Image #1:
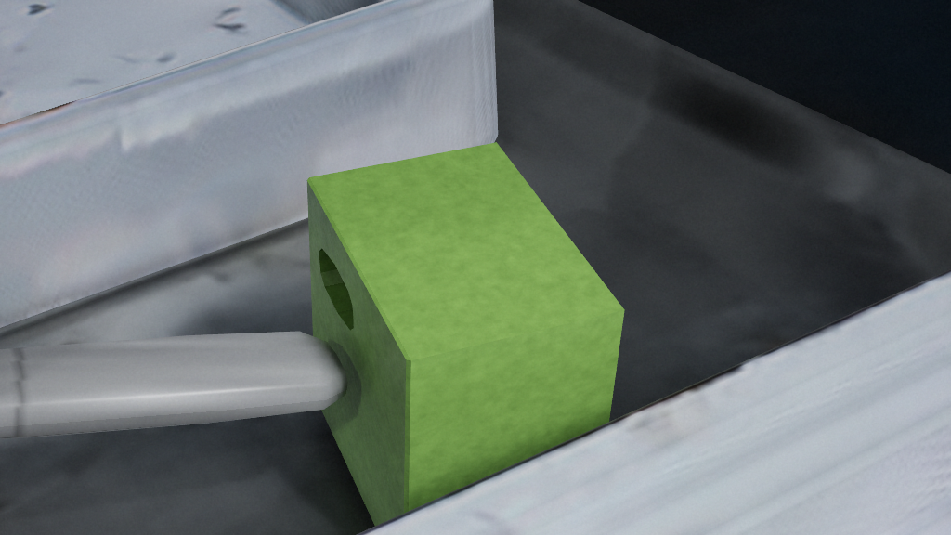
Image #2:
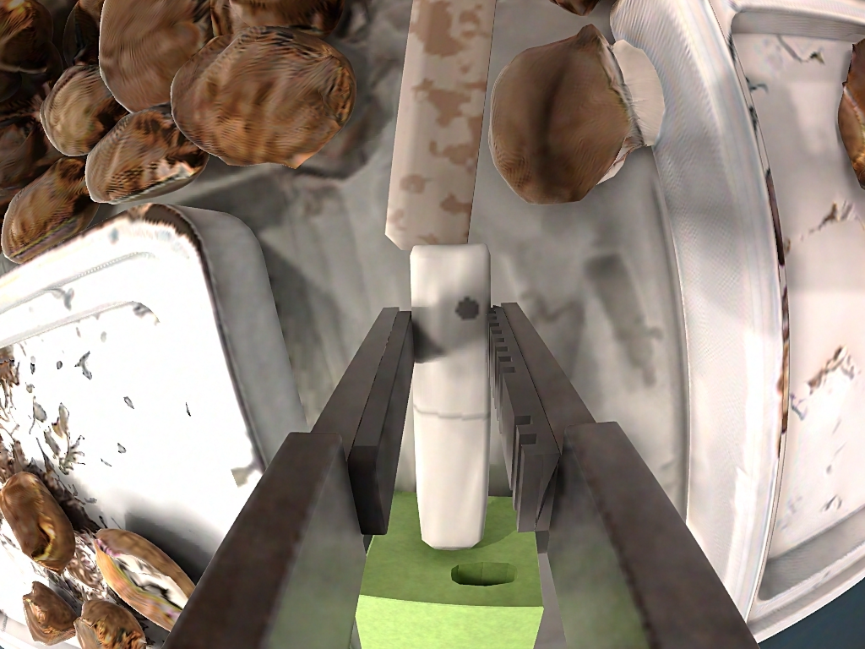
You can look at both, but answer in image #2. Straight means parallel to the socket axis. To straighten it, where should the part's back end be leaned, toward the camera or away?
It should be leaned away from the camera.
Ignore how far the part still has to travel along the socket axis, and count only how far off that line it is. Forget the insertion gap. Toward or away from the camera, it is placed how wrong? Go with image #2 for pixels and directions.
Too far away from the camera
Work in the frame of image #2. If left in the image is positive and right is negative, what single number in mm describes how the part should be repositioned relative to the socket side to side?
-10.8 mm
